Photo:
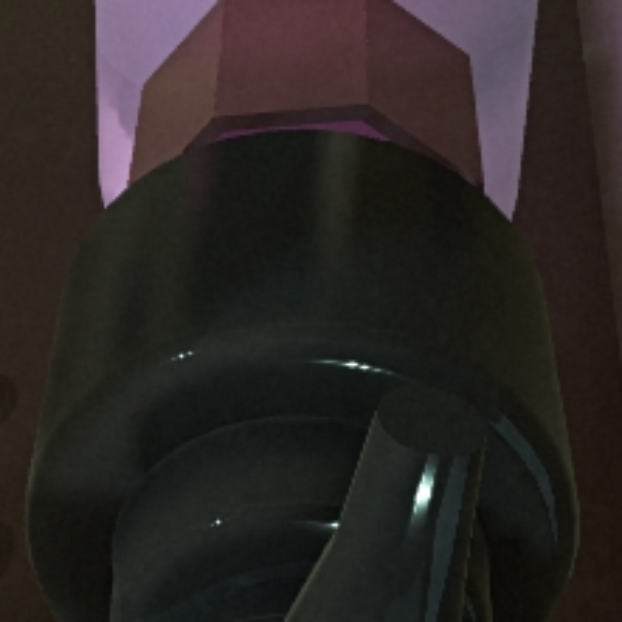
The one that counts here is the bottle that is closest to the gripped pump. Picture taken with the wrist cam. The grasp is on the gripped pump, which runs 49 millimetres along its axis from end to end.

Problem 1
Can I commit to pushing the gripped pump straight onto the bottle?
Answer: No. Shift the gripped pump 1.7 mm further from the camera. Then slide it straight on.
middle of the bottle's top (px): (309, 261)
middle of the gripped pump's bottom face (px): (302, 334)
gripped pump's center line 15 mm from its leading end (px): (301, 476)
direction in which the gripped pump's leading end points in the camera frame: [0.02, -0.51, 0.86]
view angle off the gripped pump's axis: 38 degrees
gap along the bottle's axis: 11.1 mm
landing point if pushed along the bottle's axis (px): (304, 243)
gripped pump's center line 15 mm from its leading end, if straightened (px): (300, 476)
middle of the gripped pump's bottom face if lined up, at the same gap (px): (308, 352)
